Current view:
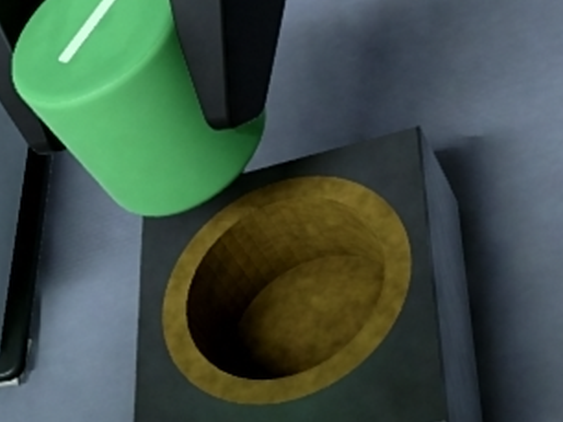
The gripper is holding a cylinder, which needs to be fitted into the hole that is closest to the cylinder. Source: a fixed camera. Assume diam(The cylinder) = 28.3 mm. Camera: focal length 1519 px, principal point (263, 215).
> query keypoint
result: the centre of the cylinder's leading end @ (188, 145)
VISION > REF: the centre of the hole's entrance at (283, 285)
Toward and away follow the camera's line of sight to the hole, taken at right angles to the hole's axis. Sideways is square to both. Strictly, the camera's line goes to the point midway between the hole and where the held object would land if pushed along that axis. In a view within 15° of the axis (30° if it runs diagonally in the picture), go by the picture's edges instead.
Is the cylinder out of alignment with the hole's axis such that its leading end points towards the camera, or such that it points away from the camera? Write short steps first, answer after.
Leading end at (188, 145)
20 mm back along its center line: (121, 62)
If it were straight, that would be at (131, 63)
The difference has a component of 7.3 px away from the camera
At about 4.46 px/mm, that's 7.3 / 4.46 = 1.6 mm
Its tail end leans asin(1.6 / 20) = 5° that way, so its leading end points towards the camera
So: towards
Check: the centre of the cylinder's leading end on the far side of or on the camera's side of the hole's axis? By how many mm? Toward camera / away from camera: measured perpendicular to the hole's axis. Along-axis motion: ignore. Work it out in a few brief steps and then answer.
Leading end at (188, 145), hole at (283, 285)
Gap along the axis ≈ 15.1 mm
Pushed straight in, it lands at (226, 200)
Its miss has a component of 102.0 px away from the camera
Scale that way ≈ 4.74 px/mm
Offset = 102.0 / 4.74 = 21.5 mm
So: far side, 21.5 mm
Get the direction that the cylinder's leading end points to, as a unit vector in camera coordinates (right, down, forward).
[0.46, 0.57, 0.68]
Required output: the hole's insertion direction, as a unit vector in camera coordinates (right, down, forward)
[0.38, 0.56, 0.74]
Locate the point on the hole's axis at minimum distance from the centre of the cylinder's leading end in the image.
(245, 230)
